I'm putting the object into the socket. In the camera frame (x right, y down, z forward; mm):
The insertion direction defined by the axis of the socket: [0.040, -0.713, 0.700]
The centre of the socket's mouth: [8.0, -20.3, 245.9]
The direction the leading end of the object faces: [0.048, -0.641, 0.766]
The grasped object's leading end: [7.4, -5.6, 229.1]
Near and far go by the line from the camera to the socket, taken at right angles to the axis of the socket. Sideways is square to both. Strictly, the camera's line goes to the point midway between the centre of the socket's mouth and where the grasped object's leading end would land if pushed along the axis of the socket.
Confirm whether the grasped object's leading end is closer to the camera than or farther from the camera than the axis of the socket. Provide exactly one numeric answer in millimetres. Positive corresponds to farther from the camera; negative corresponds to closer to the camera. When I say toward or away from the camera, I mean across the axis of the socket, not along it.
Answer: -1.7
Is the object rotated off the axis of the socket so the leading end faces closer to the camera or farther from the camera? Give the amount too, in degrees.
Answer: Farther, 5.6°
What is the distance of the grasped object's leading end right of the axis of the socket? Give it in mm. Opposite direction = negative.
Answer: 0.3
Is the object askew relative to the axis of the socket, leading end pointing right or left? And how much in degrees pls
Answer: Right, 0.4°
